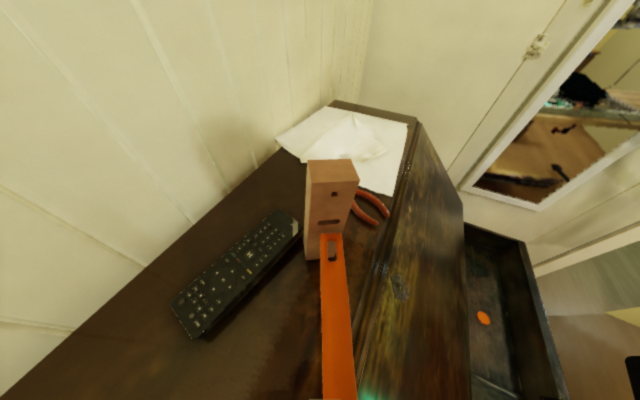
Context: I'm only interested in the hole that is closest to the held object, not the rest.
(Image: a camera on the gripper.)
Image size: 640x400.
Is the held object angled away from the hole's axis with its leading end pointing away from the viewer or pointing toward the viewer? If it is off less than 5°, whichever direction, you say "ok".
Away

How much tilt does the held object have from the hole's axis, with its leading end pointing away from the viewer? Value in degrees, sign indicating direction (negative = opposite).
7

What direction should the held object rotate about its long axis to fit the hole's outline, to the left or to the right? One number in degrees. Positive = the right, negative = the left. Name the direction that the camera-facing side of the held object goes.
6

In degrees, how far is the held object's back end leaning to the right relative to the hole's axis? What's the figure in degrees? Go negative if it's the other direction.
-7

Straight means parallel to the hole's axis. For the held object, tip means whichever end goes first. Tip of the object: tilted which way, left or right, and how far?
7° to the right

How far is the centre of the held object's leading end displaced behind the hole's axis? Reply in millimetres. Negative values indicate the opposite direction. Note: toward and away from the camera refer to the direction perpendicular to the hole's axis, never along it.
9.1

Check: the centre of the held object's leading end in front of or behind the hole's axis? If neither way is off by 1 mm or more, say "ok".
Behind
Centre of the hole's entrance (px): (328, 222)
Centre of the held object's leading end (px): (330, 234)
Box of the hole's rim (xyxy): [317, 219, 339, 225]
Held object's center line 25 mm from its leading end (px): (332, 256)
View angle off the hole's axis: 57°
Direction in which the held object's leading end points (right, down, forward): [-0.01, -0.69, 0.73]
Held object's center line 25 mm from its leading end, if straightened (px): (336, 256)
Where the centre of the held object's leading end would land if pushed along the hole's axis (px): (329, 227)
